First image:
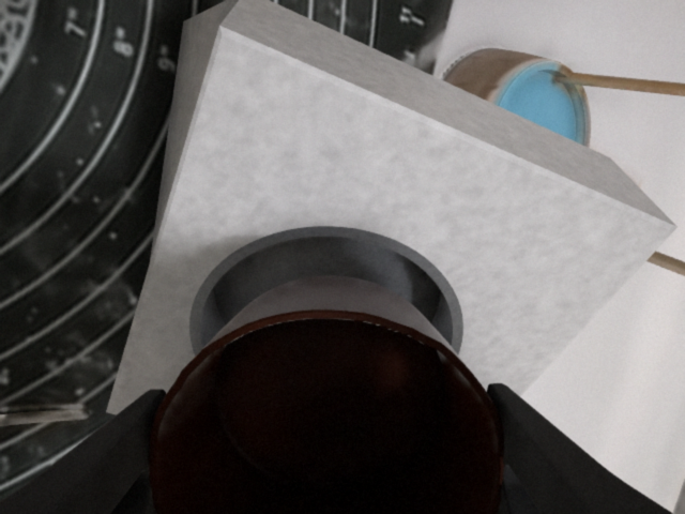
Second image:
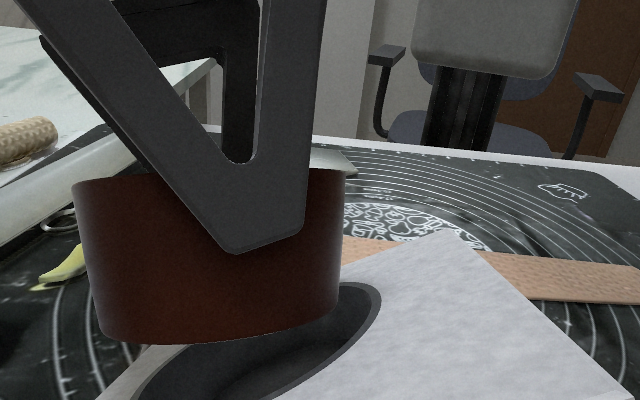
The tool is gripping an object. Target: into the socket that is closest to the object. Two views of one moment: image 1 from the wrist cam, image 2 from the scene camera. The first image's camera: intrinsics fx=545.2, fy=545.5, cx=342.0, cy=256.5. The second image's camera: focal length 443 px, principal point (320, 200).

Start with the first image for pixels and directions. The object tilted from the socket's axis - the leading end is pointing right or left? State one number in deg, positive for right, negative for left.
1
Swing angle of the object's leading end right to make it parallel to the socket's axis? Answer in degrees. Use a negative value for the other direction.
-1
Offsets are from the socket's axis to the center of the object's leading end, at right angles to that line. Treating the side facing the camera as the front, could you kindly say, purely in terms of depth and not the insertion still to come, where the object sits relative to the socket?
Behind it
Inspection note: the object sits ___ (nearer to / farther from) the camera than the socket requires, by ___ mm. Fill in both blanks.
Farther from, 4.2 mm
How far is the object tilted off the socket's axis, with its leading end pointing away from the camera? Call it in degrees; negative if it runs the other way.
19
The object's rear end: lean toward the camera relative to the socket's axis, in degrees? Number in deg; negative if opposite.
19
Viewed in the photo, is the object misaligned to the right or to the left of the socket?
Right
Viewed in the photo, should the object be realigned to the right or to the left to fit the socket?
Left
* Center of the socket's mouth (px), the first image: (326, 341)
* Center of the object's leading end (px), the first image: (330, 387)
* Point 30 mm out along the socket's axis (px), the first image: (325, 446)
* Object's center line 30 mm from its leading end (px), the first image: (327, 471)
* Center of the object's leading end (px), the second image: (225, 311)
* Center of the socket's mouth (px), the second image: (257, 341)
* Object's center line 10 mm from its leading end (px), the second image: (223, 270)
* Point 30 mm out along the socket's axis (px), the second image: (211, 232)
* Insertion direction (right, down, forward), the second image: [0.37, 0.92, 0.08]
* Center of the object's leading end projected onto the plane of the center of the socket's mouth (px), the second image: (242, 350)
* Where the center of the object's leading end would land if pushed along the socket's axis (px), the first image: (330, 354)
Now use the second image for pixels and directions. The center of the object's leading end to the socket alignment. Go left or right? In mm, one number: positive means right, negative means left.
4.2
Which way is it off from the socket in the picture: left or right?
Left
